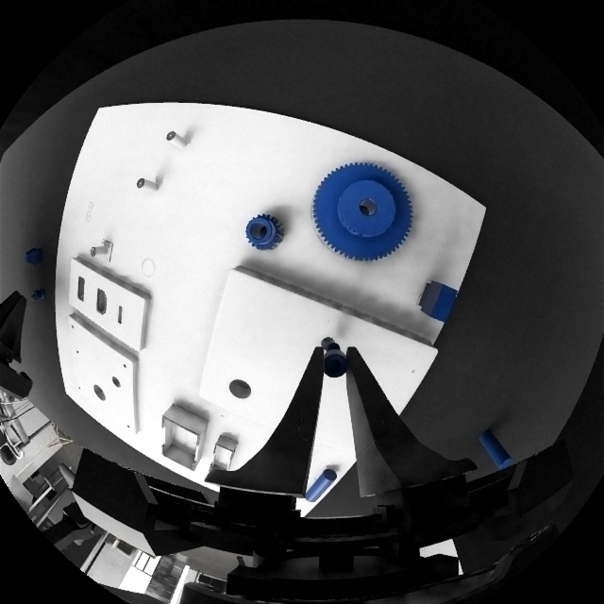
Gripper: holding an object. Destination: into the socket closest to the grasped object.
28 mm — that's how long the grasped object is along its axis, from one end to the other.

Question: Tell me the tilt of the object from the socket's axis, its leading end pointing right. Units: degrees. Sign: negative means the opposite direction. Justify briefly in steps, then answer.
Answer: Leading end at [333, 348]
20 mm back along its center line: [334, 360]
If it were straight, that would be at [335, 363]
The difference has a component of 0.2 px left
At about 1.92 px/mm, that's 0.2 / 1.92 = 0.1 mm
Its tail end leans asin(0.1 / 20) = 0° that way
=> 0
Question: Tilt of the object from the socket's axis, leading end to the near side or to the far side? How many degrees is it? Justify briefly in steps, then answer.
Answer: Leading end at [333, 348]
20 mm back along its center line: [334, 360]
If it were straight, that would be at [335, 363]
The difference has a component of 3.4 px to the near side
At about 1.69 px/mm, that's 3.4 / 1.69 = 2.0 mm
Its tail end leans asin(2.0 / 20) = 6° that way, so its leading end points to the far side
=> 6 degrees to the far side
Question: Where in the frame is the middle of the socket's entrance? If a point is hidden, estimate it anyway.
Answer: [328, 343]
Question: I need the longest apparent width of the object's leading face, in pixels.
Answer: 14
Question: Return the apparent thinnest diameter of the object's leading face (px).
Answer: 13
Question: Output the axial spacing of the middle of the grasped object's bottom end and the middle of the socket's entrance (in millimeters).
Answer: 7.7
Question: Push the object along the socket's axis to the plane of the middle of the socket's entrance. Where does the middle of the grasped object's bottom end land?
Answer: [332, 343]
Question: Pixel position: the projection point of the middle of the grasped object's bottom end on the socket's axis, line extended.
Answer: [328, 348]
